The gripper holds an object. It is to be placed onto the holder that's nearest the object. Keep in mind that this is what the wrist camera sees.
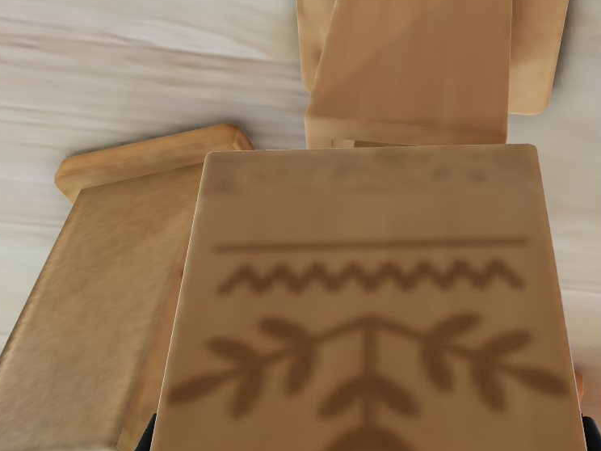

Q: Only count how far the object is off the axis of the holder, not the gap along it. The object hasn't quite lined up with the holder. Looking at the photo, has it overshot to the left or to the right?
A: It has overshot to the left.
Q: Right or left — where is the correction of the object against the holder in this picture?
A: Right
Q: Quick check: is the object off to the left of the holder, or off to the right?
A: It's off to the left.
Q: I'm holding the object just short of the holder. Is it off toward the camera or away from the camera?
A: It's off toward the camera.
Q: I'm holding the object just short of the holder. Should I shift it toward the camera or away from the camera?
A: I should shift it away from the camera.
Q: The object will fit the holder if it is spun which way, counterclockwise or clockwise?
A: clockwise
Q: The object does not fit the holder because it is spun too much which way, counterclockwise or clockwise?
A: counterclockwise
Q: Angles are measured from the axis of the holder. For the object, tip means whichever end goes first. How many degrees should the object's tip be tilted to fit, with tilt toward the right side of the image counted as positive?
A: 7°
